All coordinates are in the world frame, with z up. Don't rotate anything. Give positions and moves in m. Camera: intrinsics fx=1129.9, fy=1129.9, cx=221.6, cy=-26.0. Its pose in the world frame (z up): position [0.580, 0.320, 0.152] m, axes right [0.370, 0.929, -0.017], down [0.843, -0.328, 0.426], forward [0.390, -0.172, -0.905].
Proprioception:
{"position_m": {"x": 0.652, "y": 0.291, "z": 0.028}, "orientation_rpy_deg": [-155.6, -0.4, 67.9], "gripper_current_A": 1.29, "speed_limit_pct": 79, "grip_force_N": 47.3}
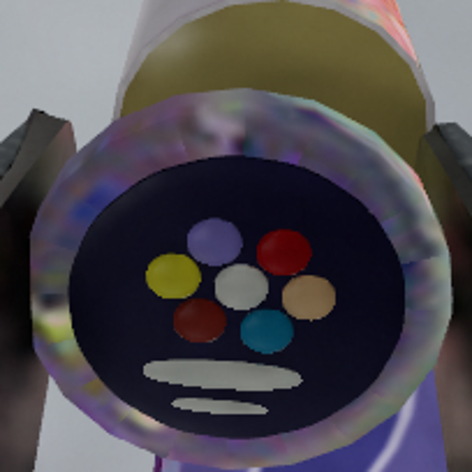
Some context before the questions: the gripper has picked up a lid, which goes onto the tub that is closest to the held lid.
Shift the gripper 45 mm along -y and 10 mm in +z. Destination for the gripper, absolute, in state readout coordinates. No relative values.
{"x": 0.652, "y": 0.246, "z": 0.038}
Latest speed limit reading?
79%
